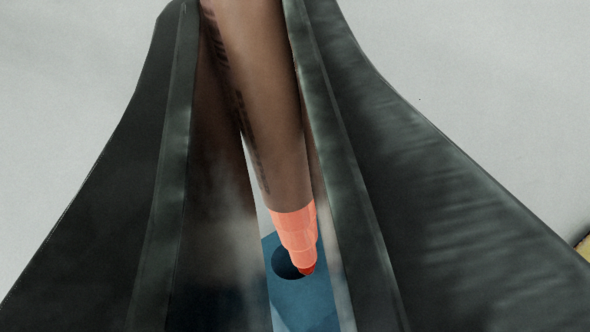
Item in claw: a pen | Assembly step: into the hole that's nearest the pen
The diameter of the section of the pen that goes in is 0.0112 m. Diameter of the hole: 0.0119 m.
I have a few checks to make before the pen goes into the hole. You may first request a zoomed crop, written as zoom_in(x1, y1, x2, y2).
zoom_in(160, 82, 410, 332)
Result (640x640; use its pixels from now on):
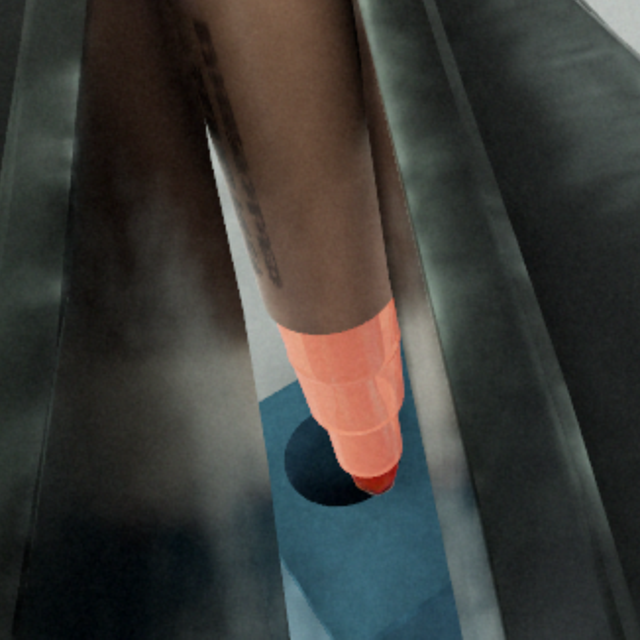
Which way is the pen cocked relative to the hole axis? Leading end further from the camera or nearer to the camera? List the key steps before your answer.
Leading end at (380, 488)
30 mm back along its center line: (324, 253)
If it were straight, that would be at (327, 276)
The difference has a component of 24.1 px further from the camera
At about 9.57 px/mm, that's 24.1 / 9.57 = 2.5 mm
Its tail end leans asin(2.5 / 30) = 5° that way, so its leading end points nearer to the camera
Answer: Nearer
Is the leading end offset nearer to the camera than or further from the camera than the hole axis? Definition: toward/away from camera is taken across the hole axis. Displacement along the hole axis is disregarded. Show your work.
Leading end at (380, 488), hole at (342, 453)
Gap along the axis ≈ 3.1 mm
Pushed straight in, it lands at (384, 505)
Its miss has a component of 61.5 px nearer to the camera
Scale that way ≈ 8.84 px/mm
Offset = 61.5 / 8.84 = 7.0 mm
Answer: Nearer
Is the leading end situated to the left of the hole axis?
No
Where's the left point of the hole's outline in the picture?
(284, 469)
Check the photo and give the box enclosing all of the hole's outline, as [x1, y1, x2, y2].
[284, 404, 401, 506]
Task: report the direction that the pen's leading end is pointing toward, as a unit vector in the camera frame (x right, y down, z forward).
[0.16, 0.75, 0.64]
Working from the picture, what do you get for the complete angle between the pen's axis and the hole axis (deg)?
5
